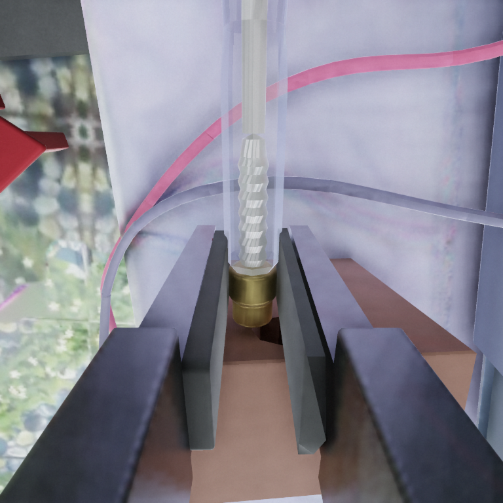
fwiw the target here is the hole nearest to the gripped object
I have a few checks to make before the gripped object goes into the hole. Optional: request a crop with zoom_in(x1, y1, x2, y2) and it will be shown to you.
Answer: zoom_in(120, 120, 380, 380)
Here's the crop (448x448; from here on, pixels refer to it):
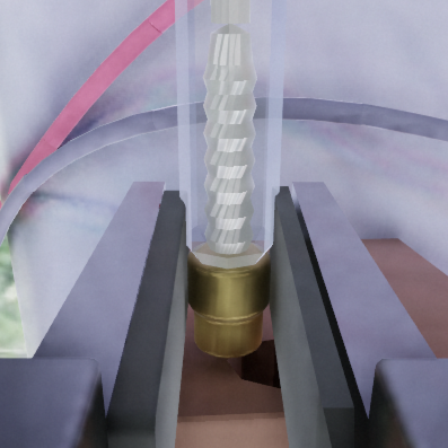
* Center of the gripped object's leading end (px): (228, 344)
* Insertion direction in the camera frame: [-0.01, 0.96, 0.27]
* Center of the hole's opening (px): (277, 361)
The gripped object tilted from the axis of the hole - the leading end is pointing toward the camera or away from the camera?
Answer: Away
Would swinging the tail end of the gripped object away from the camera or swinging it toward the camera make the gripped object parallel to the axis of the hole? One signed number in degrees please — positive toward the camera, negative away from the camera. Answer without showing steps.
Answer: -6
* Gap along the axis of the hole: 2.3 mm
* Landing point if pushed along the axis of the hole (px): (227, 359)
